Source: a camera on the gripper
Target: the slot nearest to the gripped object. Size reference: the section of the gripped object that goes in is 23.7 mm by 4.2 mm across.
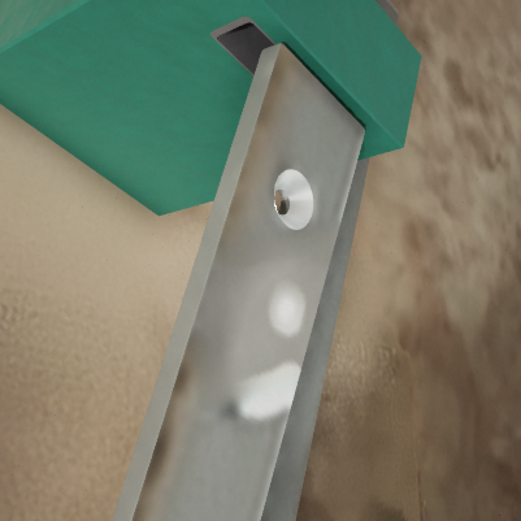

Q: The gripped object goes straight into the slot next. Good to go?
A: No. Tilt the gripped object's tail end 3° right, pivoting on its leading end. Shift the gripped object 5.2 mm left and 1.9 mm to the far side. Then guide it straight in.
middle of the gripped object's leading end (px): [316, 90]
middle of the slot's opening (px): [285, 81]
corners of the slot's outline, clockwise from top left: [214, 37], [250, 21], [351, 122], [316, 133]
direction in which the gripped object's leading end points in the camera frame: [0.28, -0.92, 0.28]
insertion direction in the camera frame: [0.23, -0.92, 0.31]
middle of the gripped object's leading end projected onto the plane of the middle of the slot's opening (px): [318, 81]
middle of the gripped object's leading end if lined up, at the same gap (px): [283, 90]
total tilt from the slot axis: 3°
